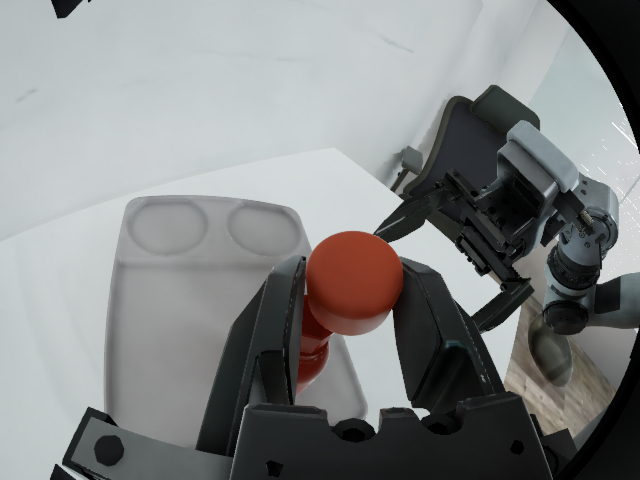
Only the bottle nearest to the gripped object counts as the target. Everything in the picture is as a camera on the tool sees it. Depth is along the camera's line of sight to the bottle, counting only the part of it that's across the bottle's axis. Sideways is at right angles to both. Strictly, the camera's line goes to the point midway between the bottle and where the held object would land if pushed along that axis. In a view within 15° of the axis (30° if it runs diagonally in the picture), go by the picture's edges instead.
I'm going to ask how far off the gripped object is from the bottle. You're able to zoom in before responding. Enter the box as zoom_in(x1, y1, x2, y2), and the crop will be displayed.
zoom_in(210, 210, 420, 420)
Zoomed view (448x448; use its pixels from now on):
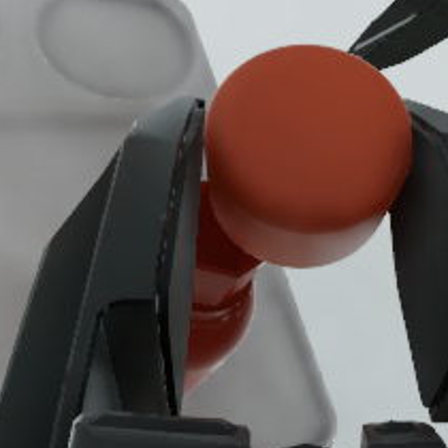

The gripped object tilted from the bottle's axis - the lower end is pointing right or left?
Right

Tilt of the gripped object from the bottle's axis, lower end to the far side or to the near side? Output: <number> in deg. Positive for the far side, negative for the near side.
+21

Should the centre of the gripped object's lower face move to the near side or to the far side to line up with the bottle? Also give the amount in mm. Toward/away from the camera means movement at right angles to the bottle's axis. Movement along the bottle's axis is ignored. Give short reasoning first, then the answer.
Lower end at (299, 182), bottle at (221, 226)
Gap along the axis ≈ 35.9 mm
Pushed straight on, it lands at (225, 276)
Its miss has a component of 37.9 px to the near side
Scale that way ≈ 3.78 px/mm
Offset = 37.9 / 3.78 = 10.0 mm
Answer: 10.0 mm to the far side

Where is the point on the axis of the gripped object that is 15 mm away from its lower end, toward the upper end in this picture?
(308, 140)

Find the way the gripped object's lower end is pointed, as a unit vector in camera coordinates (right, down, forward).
[0.00, 0.57, 0.82]

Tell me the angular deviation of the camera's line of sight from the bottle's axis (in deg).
37

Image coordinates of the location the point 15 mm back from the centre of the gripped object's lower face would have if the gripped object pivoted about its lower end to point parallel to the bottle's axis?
(341, 127)
